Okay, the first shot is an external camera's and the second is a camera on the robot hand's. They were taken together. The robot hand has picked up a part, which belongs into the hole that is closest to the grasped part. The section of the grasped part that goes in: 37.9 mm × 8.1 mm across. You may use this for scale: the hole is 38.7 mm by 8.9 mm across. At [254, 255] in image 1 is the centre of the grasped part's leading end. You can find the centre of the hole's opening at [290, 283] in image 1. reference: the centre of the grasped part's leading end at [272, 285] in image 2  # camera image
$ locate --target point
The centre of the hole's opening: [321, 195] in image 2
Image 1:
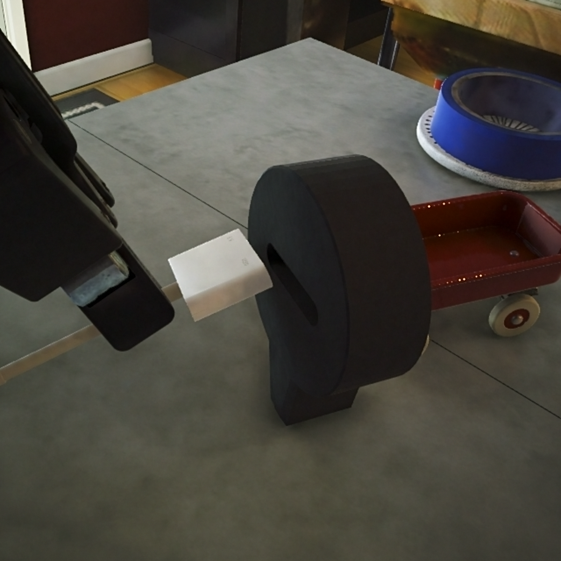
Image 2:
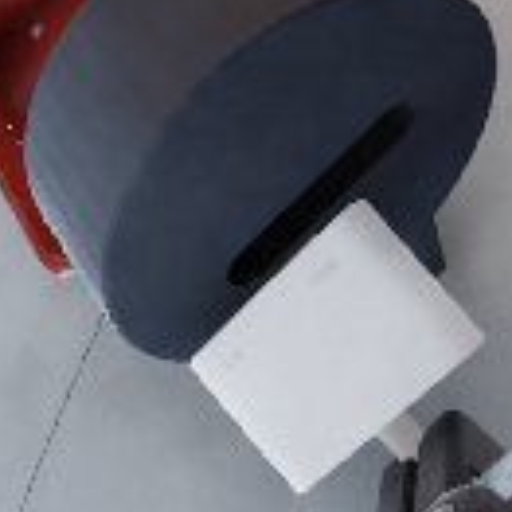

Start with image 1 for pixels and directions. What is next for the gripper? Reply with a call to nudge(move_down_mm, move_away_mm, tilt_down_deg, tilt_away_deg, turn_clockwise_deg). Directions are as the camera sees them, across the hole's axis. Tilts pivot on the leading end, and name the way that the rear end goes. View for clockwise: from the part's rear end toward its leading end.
nudge(10.8, -9.7, -13, -15, 14)
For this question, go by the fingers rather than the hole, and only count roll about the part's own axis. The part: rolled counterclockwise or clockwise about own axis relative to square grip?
Counterclockwise
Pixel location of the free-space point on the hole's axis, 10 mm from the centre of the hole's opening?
[261, 289]
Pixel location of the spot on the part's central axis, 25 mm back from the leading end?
[183, 287]
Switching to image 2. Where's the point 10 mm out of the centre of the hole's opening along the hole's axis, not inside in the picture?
[362, 237]
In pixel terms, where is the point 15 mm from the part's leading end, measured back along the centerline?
[339, 363]
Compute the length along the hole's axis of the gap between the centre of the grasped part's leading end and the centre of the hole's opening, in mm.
6.4
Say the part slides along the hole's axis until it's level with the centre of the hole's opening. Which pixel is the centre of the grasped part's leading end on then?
[248, 256]
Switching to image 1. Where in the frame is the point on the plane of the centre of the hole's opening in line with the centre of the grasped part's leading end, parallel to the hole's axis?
[273, 252]
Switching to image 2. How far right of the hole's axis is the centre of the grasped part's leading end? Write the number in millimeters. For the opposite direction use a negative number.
-14.5
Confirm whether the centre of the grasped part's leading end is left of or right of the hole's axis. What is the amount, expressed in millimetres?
14.5 mm left
